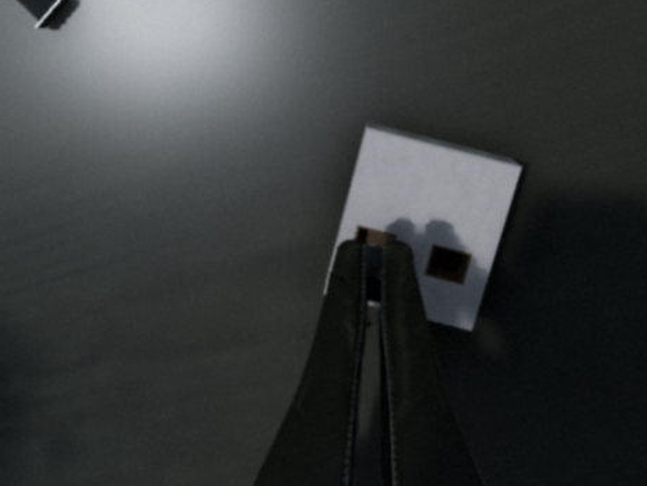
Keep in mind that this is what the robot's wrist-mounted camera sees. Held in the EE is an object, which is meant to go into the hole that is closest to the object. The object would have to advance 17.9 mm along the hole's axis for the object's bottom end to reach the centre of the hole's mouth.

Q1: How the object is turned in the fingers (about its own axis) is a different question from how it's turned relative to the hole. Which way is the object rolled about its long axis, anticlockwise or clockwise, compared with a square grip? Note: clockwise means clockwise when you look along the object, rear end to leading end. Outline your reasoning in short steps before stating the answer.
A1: Across its leading end, its midline runs from (357, 252) to (390, 259)
Square in the fingers, that would run from (356, 255) to (390, 256)
So it's rolled about 12° clockwise
Answer: clockwise
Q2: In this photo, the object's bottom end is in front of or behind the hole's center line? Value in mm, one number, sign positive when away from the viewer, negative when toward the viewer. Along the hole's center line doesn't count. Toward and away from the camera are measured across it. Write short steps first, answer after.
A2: Leading end at (373, 255), hole at (373, 245)
Gap along the axis ≈ 17.9 mm
Pushed straight in, it lands at (373, 232)
Its miss has a component of 12.9 px toward the viewer
Scale that way ≈ 3.97 px/mm
Offset = 12.9 / 3.97 = 3.2 mm
Answer: -3.2
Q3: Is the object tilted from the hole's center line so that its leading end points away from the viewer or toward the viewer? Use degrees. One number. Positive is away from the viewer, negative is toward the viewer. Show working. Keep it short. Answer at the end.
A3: If it were straight, the object would be seen about 18° from end-on
It's seen about 33° from end-on
Its rear end leans 33 - 18 = 15° away from the viewer, so its leading end points toward the viewer
Answer: -15
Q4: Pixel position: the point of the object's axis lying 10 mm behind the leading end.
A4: (373, 283)
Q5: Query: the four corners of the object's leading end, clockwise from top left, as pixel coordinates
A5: (359, 241), (393, 248), (387, 269), (354, 262)
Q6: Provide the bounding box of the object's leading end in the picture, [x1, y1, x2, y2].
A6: [354, 241, 393, 269]
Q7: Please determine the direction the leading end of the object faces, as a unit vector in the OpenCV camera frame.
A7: [0.04, -0.42, 0.91]
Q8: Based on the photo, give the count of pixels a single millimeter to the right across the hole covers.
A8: 4.1
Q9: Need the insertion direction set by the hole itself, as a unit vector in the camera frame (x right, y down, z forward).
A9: [0.04, -0.17, 0.98]
